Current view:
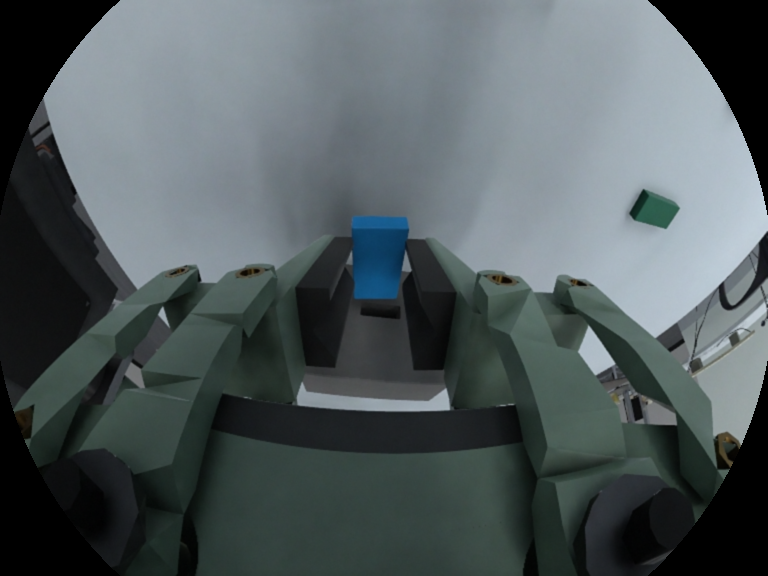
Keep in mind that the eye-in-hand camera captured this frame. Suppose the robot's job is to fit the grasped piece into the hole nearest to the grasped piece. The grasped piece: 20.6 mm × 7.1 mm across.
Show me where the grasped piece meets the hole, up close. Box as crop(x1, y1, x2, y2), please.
crop(280, 200, 430, 350)
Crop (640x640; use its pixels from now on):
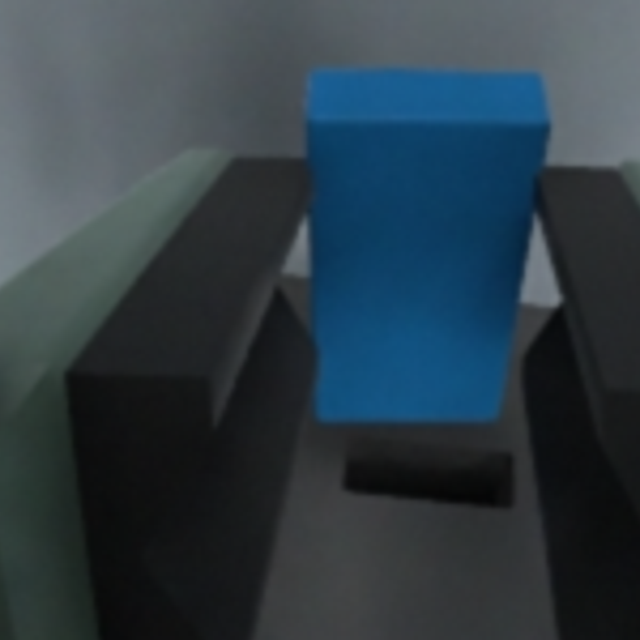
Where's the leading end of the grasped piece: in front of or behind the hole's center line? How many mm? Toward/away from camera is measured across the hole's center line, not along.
3.4 mm in front
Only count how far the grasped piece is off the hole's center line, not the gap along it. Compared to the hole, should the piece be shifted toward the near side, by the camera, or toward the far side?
Toward the far side, 3.4 mm.
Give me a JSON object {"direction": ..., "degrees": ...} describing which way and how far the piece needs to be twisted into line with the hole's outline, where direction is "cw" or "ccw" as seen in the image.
{"direction": "cw", "degrees": 4}
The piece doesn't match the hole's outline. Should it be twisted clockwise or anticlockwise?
clockwise
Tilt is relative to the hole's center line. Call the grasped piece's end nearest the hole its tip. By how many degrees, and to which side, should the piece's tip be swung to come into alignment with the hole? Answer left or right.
5 degrees, left
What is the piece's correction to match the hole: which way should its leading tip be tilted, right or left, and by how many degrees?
Left, 5 degrees
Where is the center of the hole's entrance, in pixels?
(430, 471)
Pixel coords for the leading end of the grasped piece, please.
(406, 397)
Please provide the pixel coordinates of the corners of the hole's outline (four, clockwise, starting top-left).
(347, 434), (513, 452), (514, 509), (342, 491)
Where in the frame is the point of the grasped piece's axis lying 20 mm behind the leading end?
(414, 280)
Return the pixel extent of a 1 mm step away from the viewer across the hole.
6.5
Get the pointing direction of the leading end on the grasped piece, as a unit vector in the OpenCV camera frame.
[-0.07, 0.60, 0.80]
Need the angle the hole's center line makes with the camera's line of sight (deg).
33
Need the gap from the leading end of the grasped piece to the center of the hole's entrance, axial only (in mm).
19.1
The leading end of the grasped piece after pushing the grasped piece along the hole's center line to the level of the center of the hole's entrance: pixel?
(386, 483)
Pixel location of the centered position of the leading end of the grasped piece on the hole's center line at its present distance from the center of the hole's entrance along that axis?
(454, 385)
